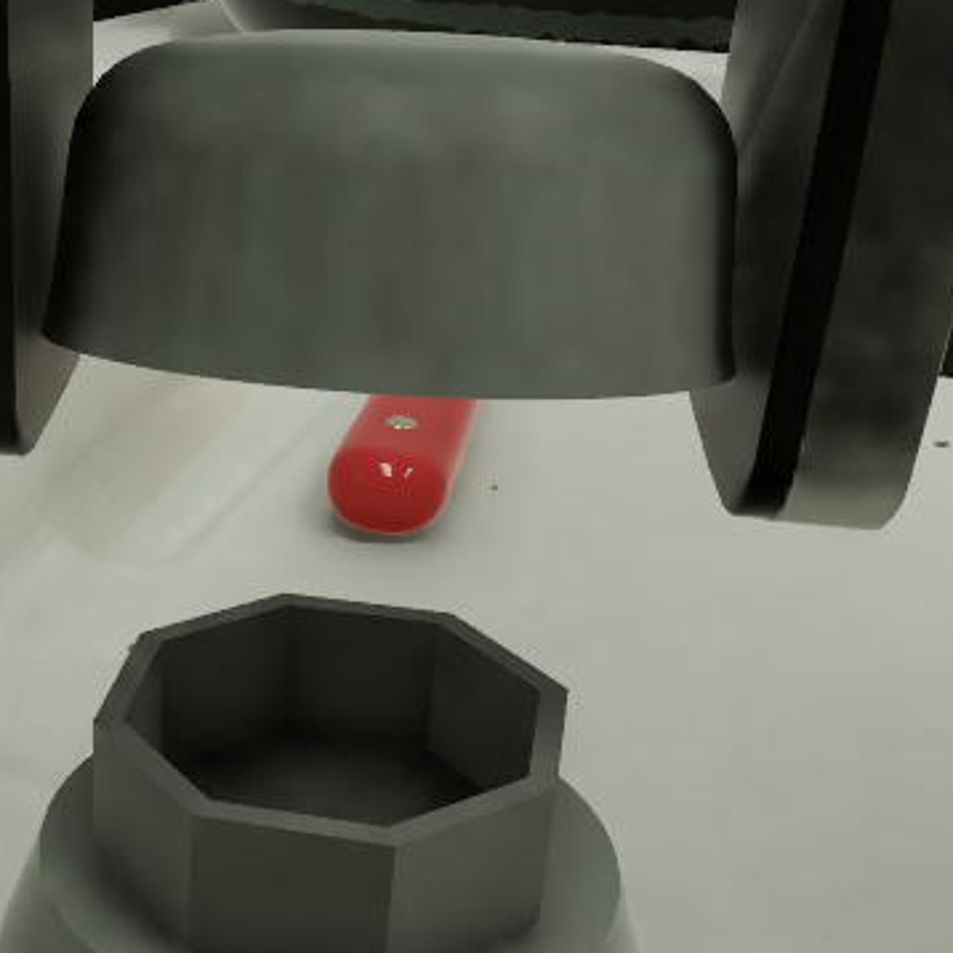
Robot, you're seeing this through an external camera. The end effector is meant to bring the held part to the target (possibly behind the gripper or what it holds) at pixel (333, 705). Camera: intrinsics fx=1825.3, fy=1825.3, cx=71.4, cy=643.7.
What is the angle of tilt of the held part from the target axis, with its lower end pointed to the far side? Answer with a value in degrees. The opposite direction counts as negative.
-13
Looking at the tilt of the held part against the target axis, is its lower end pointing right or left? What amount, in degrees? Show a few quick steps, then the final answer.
Lower end at (378, 342)
10 mm back along its center line: (398, 115)
If it were straight, that would be at (394, 121)
The difference has a component of 4.2 px right
At about 23.23 px/mm, that's 4.2 / 23.23 = 0.2 mm
Its top leans asin(0.2 / 10) = 1° that way, so its lower end points left
So: Left, 1°
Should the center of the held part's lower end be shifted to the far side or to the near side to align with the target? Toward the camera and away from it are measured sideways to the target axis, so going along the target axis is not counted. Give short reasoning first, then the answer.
Lower end at (378, 342), target at (333, 705)
Gap along the axis ≈ 20.4 mm
Pushed straight on, it lands at (351, 721)
Its miss has a component of 14.9 px to the near side
Scale that way ≈ 10.09 px/mm
Offset = 14.9 / 10.09 = 1.5 mm
So: Far side
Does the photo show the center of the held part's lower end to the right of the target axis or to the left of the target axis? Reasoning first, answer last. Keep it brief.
Lower end at (378, 342), target at (333, 705)
Gap along the axis ≈ 20.4 mm
Pushed straight on, it lands at (351, 721)
Its miss has a component of 18.9 px right
Scale that way ≈ 19.57 px/mm
Offset = 18.9 / 19.57 = 1.0 mm
So: Right
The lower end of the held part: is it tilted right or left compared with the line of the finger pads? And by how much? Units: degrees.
0°
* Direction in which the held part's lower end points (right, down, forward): [-0.04, 0.96, 0.29]
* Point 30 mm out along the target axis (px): (371, 122)
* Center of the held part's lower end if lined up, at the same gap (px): (358, 330)
